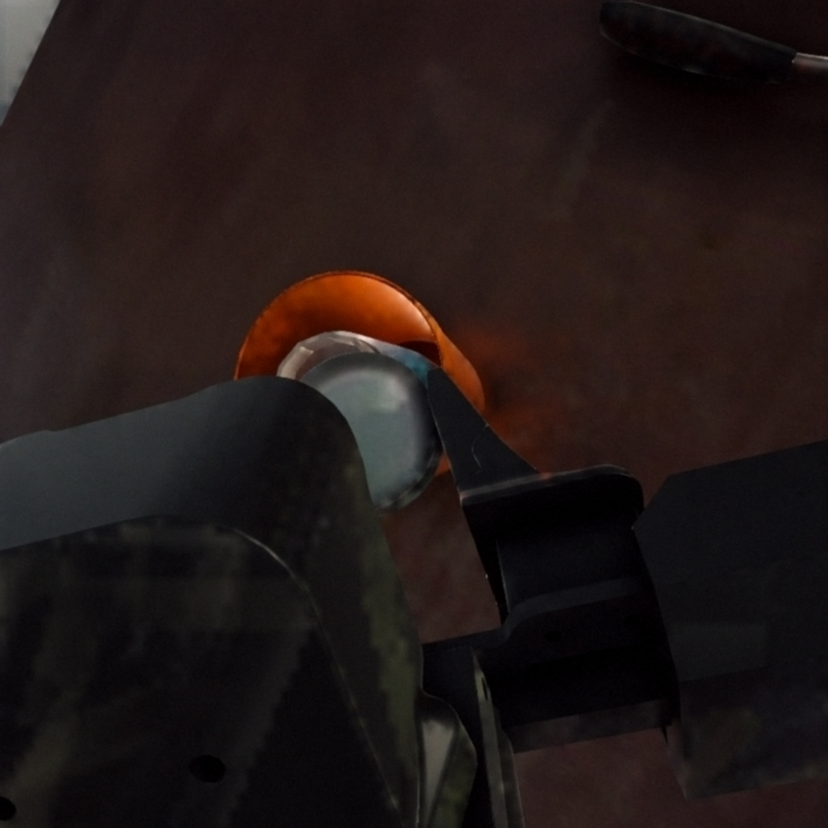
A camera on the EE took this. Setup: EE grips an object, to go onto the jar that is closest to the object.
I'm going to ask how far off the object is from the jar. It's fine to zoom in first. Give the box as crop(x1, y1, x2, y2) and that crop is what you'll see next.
crop(190, 240, 560, 610)
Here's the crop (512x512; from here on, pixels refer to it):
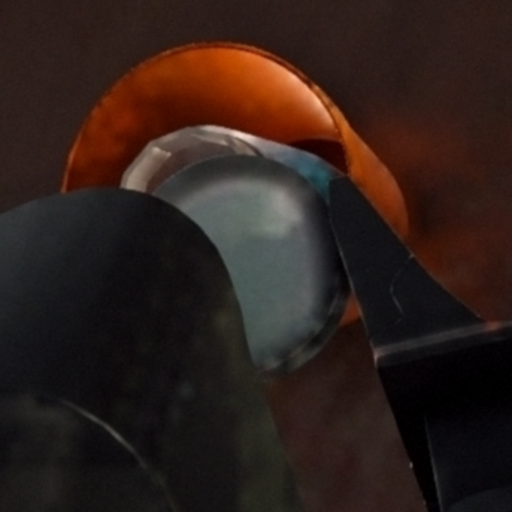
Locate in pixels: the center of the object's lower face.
(245, 275)
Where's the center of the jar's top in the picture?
(188, 210)
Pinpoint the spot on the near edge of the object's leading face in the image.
(349, 300)
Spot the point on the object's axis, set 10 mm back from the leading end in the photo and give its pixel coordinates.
(232, 263)
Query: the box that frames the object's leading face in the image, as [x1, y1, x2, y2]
[142, 172, 352, 384]
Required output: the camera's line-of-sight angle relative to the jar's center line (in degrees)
26.8°
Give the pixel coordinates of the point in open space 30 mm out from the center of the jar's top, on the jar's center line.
(117, 191)
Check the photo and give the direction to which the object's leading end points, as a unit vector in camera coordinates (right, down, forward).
[0.19, 0.26, 0.95]
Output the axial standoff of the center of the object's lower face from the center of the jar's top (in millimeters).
13.0 mm
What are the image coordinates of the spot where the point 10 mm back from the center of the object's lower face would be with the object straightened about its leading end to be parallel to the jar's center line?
(224, 272)
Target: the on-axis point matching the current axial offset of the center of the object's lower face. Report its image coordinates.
(160, 203)
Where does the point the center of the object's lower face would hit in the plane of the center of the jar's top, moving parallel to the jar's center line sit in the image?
(270, 279)
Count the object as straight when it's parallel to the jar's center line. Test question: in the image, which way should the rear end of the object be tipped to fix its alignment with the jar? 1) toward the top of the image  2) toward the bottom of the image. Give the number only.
2
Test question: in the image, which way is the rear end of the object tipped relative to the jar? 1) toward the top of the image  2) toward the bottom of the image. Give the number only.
1
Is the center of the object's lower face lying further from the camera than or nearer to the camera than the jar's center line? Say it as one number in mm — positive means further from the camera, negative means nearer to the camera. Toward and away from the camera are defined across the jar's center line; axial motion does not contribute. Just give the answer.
-21.6
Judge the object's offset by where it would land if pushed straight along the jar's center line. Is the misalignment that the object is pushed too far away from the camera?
No
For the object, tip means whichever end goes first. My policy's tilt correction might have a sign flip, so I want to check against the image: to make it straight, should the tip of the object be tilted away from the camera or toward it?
The tip should be tilted toward the camera.
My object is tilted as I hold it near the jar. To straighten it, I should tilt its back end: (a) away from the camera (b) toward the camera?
a
